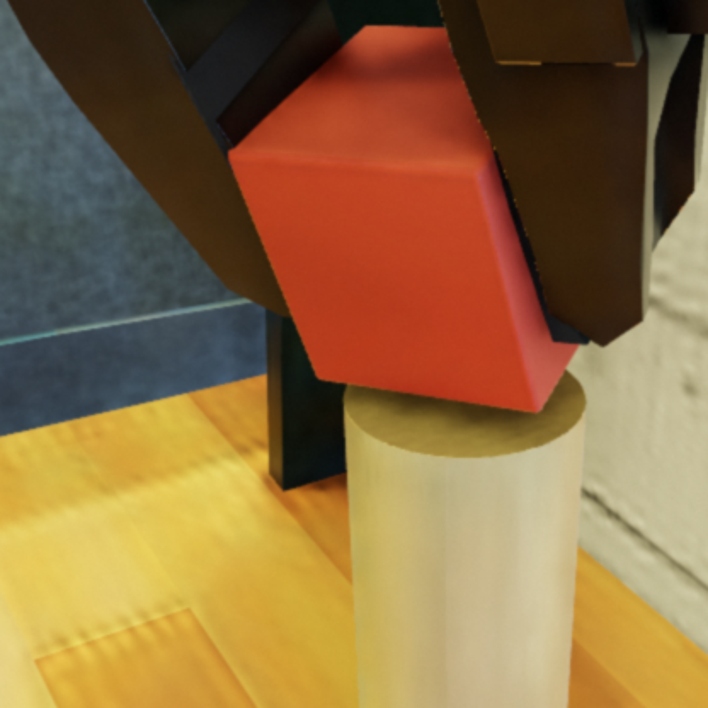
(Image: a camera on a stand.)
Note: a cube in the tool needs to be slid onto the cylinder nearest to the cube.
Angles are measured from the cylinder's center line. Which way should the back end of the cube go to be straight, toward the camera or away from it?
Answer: Away from the camera, by 12°.
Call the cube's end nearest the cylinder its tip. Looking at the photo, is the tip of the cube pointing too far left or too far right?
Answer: It's pointing too far right.
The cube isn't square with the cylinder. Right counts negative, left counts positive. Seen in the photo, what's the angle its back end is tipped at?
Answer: 14°
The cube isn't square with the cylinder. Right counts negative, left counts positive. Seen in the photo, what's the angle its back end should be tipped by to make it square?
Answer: -14°
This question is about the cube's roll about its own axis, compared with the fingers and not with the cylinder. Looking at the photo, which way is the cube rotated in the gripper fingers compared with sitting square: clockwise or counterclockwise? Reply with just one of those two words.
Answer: clockwise
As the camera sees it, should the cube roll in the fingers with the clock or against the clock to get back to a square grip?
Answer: against the clock
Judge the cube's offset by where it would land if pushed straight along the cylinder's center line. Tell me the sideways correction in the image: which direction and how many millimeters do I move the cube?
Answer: Left, 1.5 mm
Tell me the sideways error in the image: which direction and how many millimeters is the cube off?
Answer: Right, 1.5 mm
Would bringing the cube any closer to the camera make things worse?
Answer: No
